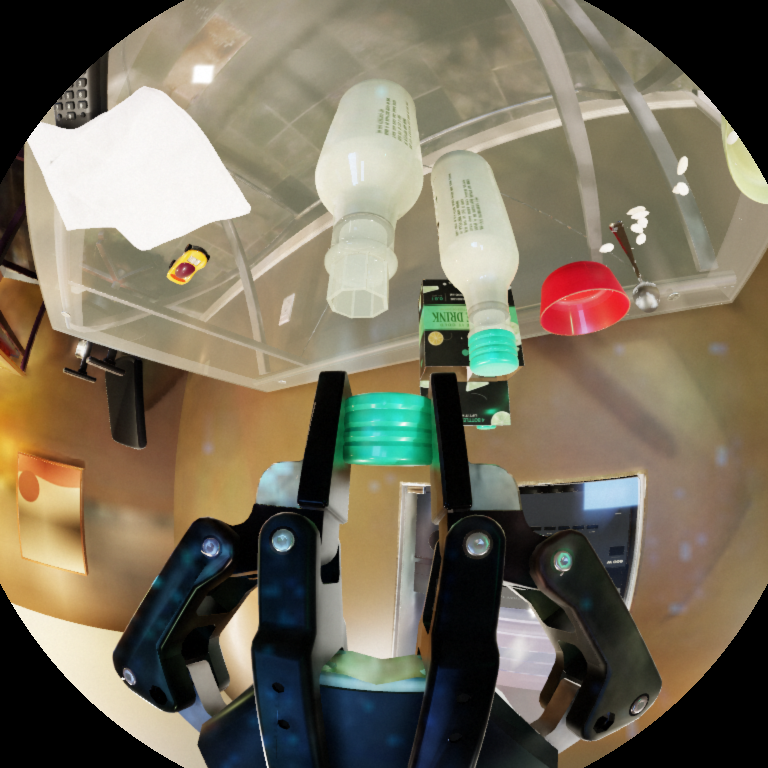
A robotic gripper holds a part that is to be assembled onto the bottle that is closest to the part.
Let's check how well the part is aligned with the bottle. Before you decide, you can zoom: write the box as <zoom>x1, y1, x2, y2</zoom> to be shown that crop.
<zoom>260, 260, 530, 530</zoom>
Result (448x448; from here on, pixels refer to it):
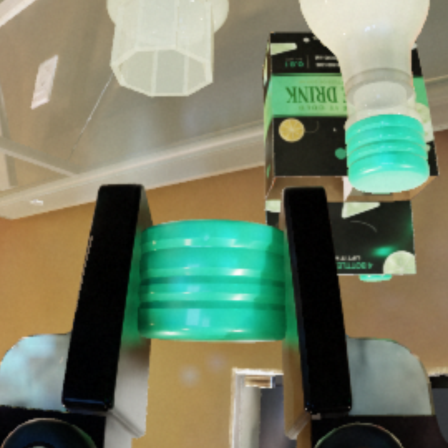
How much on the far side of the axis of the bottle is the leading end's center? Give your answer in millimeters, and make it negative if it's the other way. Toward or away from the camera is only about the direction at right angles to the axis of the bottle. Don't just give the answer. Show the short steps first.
Leading end at (214, 235), bottle at (162, 73)
Gap along the axis ≈ 31.7 mm
Pushed straight on, it lands at (217, 72)
Its miss has a component of 3.3 px towards the camera
Scale that way ≈ 2.63 px/mm
Offset = 3.3 / 2.63 = 1.3 mm
Answer: -1.3
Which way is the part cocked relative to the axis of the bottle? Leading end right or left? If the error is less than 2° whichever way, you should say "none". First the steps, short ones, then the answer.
Leading end at (214, 235)
10 mm back along its center line: (213, 294)
If it were straight, that would be at (213, 294)
The difference has a component of 0.1 px right
At about 6.02 px/mm, that's 0.1 / 6.02 = 0.0 mm
Its rear end leans asin(0.0 / 10) = 0° that way
Answer: none
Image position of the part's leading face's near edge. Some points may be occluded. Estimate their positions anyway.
(220, 217)
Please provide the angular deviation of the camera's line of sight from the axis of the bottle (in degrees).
59°
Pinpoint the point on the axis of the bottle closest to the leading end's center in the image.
(152, 234)
